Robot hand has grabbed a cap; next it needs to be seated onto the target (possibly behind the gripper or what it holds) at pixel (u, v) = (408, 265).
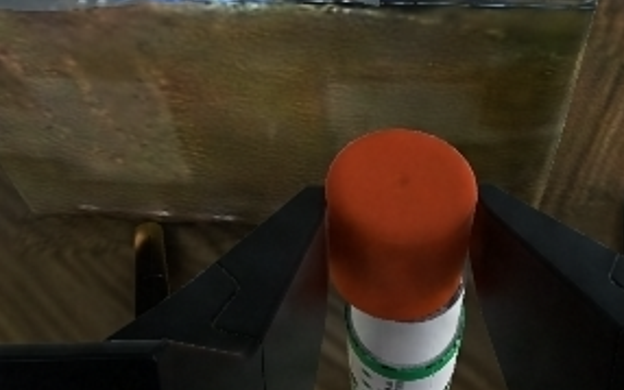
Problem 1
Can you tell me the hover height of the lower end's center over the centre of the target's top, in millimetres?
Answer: 2.6
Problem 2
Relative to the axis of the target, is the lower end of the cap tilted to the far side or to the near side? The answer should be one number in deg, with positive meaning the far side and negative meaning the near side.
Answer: -3.2
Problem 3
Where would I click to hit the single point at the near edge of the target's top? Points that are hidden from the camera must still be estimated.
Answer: (405, 323)
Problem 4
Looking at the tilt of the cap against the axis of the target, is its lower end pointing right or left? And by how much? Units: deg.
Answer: 0.8 deg left
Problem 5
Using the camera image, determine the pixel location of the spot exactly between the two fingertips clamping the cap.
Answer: (395, 212)
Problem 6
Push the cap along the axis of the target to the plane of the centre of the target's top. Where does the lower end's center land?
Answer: (395, 264)
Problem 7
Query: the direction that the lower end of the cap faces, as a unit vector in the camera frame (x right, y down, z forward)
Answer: [-0.02, 0.75, 0.67]
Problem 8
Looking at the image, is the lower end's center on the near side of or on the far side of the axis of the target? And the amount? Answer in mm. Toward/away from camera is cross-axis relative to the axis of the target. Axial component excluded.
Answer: 0.1 mm to the far side
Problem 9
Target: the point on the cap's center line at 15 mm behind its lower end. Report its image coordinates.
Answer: (399, 209)
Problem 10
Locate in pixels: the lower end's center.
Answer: (395, 257)
